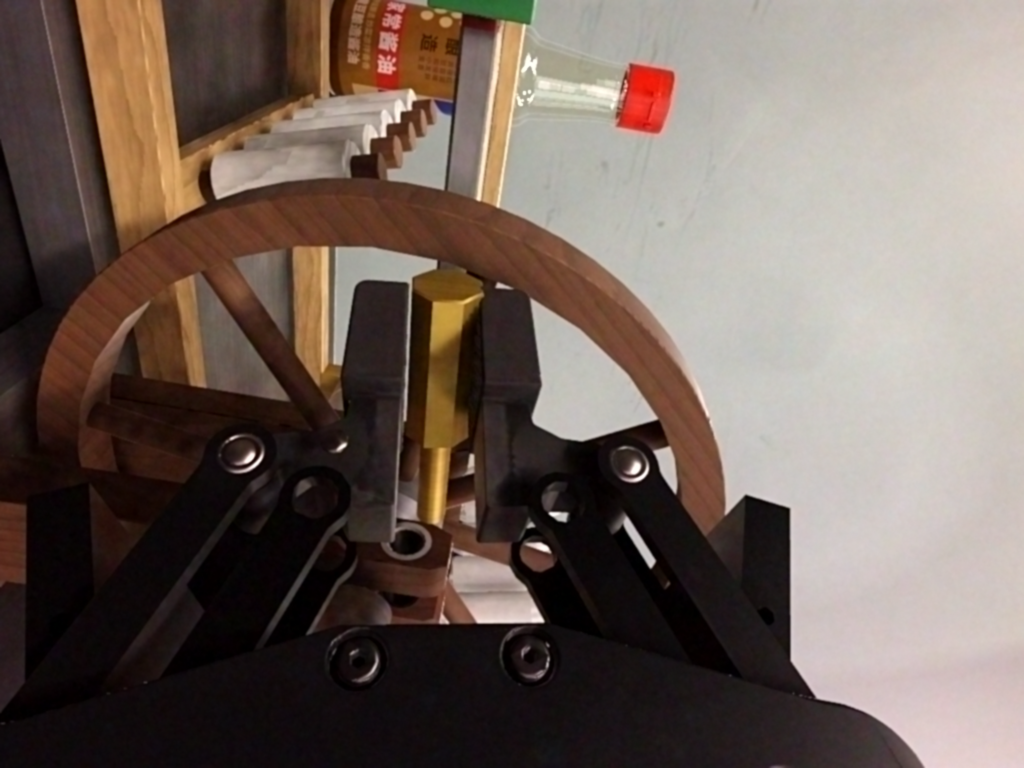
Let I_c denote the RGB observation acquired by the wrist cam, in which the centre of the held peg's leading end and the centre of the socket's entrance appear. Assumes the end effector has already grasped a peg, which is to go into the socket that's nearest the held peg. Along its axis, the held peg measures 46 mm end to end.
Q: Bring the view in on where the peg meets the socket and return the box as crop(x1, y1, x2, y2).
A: crop(300, 350, 530, 580)
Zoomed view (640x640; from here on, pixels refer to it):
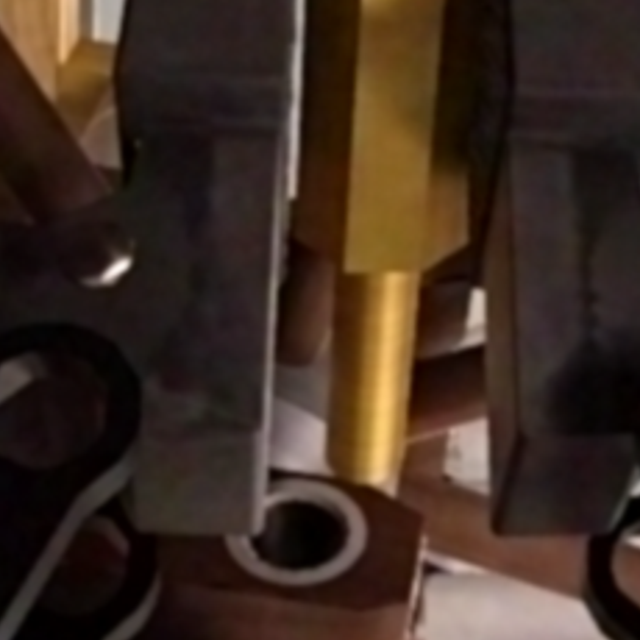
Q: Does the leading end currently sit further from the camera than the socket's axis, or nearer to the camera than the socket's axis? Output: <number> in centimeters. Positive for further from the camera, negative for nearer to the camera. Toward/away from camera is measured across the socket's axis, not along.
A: 0.18
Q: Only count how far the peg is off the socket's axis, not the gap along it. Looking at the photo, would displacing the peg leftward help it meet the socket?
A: Yes
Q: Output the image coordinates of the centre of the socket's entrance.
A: (296, 531)
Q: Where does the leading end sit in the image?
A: (362, 464)
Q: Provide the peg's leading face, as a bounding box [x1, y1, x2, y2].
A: [323, 436, 401, 493]
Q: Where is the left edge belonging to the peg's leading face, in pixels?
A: (323, 463)
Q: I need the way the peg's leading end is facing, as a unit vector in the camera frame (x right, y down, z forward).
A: [-0.12, 0.82, 0.56]
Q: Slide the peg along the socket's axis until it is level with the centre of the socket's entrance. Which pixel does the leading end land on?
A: (358, 513)
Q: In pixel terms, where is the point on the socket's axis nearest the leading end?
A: (298, 482)
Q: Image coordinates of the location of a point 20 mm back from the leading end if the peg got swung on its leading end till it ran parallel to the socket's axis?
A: (382, 216)
